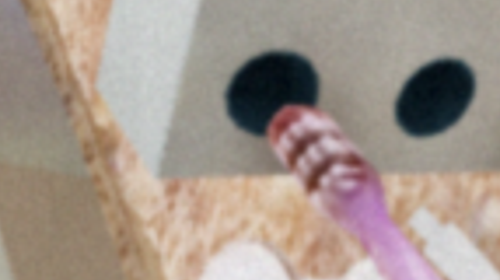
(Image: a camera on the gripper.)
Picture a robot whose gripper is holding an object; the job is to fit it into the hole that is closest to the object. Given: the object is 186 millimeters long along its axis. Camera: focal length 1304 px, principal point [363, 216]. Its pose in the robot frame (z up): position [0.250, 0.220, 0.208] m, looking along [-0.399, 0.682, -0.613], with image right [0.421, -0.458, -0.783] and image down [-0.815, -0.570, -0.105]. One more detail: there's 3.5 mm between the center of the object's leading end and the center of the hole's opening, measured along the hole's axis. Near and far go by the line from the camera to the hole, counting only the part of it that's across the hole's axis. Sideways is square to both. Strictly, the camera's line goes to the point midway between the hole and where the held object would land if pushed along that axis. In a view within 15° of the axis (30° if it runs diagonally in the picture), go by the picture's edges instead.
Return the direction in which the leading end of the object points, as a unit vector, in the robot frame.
[0.00, 1.00, -0.07]
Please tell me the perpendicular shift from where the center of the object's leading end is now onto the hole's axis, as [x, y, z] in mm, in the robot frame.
[2.6, 0.0, 4.1]
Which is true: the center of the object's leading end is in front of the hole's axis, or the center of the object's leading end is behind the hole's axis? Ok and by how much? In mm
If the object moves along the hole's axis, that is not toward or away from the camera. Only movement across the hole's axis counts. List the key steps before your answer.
Leading end at [292, 119], hole at [273, 95]
Gap along the axis ≈ 3.5 mm
Pushed straight in, it lands at [285, 110]
Its miss has a component of 18.9 px away from the viewer
Scale that way ≈ 3.92 px/mm
Offset = 18.9 / 3.92 = 4.8 mm
Answer: 4.8 mm behind
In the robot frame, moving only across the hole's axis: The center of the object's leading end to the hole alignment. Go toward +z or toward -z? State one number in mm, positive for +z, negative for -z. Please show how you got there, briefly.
Move to the right ≈ 0.0 mm, along [0.84, 0.00, -0.54]
Move away from the viewer ≈ -4.8 mm, along [-0.54, 0.00, -0.84]
z: 0.0 × -0.54 + -4.8 × -0.84 = 4.0 mm
Answer: 4.0
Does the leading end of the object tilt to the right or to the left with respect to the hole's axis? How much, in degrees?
2° right
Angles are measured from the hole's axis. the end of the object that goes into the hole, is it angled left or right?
right
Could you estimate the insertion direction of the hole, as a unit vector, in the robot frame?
[0.00, 1.00, 0.00]
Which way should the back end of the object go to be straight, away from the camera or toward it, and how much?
Away from the camera, 3 degrees.
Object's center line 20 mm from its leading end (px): [332, 174]
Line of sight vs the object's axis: 38°
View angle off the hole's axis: 40°
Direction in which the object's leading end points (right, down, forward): [-0.40, -0.56, 0.72]
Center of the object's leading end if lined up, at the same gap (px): [280, 104]
